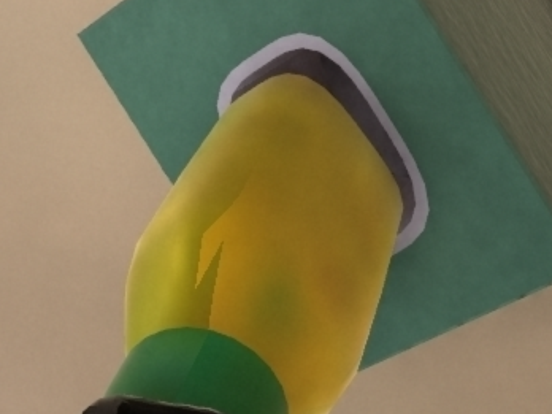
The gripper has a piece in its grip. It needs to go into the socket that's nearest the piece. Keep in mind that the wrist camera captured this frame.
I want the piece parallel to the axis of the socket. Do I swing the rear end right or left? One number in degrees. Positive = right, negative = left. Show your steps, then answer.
Leading end at (312, 164)
50 mm back along its center line: (220, 369)
If it were straight, that would be at (139, 312)
The difference has a component of 76.7 px right
At about 8.58 px/mm, that's 76.7 / 8.58 = 8.9 mm
Its rear end leans asin(8.9 / 50) = 10° that way, so its leading end points left
Answer: -10
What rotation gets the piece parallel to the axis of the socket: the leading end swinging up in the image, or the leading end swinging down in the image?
down
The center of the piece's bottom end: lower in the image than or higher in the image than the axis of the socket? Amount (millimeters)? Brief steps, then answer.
Leading end at (312, 164), socket at (319, 156)
Gap along the axis ≈ 4.3 mm
Pushed straight in, it lands at (323, 154)
Its miss has a component of 2.5 px up in the image
Scale that way ≈ 6.41 px/mm
Offset = 2.5 / 6.41 = 0.4 mm
Answer: higher, 0.4 mm
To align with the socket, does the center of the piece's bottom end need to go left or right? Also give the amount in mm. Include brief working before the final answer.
Leading end at (312, 164), socket at (319, 156)
Gap along the axis ≈ 4.3 mm
Pushed straight in, it lands at (323, 154)
Its miss has a component of 3.8 px right
Scale that way ≈ 6.43 px/mm
Offset = 3.8 / 6.43 = 0.6 mm
Answer: left, 0.6 mm
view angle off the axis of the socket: 29°
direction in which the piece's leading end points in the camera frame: [0.24, -0.39, 0.89]
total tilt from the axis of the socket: 12°
